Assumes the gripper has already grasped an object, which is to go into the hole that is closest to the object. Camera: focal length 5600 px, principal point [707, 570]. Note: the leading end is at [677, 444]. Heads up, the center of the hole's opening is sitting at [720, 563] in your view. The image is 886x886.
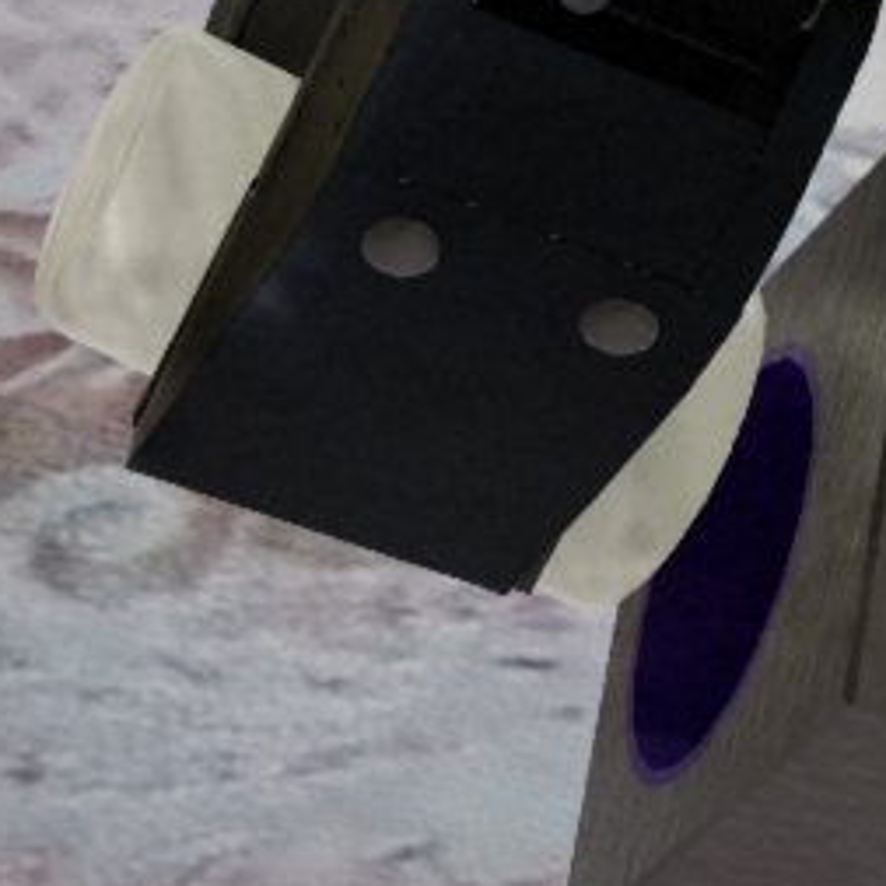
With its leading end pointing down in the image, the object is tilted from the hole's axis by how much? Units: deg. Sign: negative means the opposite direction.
6
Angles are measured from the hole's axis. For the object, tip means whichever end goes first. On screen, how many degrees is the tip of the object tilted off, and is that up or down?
6°, down
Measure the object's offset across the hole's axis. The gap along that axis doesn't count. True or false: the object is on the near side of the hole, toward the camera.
False
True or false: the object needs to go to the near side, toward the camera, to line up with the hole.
True
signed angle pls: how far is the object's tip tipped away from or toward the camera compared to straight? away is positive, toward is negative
+2°
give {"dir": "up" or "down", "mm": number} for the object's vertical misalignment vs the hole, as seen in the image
{"dir": "up", "mm": 6.7}
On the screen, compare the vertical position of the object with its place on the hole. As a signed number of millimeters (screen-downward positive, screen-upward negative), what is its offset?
-6.7 mm
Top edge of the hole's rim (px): [790, 357]
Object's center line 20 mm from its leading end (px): [420, 320]
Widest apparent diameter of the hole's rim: 429 px
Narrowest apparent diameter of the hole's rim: 121 px
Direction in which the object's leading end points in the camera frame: [0.86, 0.41, 0.31]
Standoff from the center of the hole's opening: 3.9 mm
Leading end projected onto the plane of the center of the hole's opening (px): [728, 462]
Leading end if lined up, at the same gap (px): [668, 546]
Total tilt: 7°
